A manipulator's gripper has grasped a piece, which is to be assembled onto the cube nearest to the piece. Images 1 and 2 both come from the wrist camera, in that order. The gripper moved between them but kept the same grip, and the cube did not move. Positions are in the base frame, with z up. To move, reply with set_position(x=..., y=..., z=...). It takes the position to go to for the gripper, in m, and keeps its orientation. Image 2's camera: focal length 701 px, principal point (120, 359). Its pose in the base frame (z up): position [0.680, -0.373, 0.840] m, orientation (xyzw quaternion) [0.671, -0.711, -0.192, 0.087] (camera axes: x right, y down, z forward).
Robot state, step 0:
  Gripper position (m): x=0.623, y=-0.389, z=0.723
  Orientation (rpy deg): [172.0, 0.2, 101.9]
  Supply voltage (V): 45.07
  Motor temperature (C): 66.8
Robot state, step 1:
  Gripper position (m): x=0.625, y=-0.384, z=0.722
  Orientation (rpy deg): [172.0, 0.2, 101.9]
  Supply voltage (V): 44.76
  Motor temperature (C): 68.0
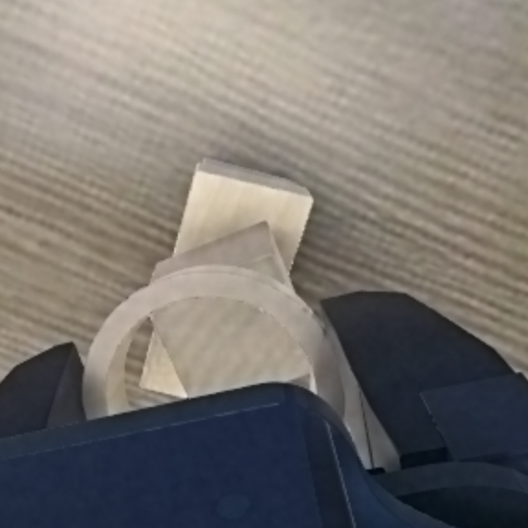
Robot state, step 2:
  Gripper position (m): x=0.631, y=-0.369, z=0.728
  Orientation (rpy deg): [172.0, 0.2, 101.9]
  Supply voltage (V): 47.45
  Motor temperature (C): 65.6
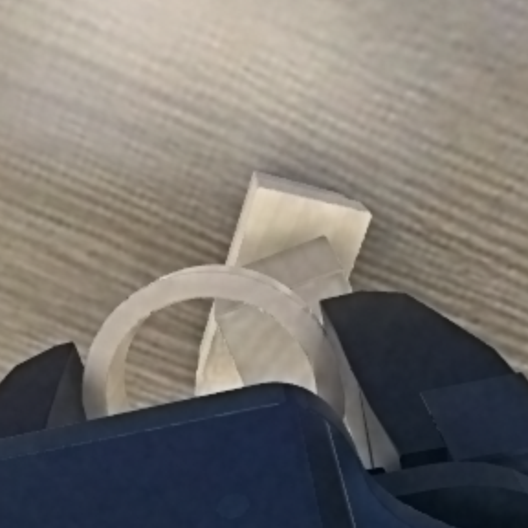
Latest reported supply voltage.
47.45 V
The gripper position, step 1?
x=0.625, y=-0.384, z=0.722
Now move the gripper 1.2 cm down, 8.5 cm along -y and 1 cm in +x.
set_position(x=0.641, y=-0.454, z=0.716)
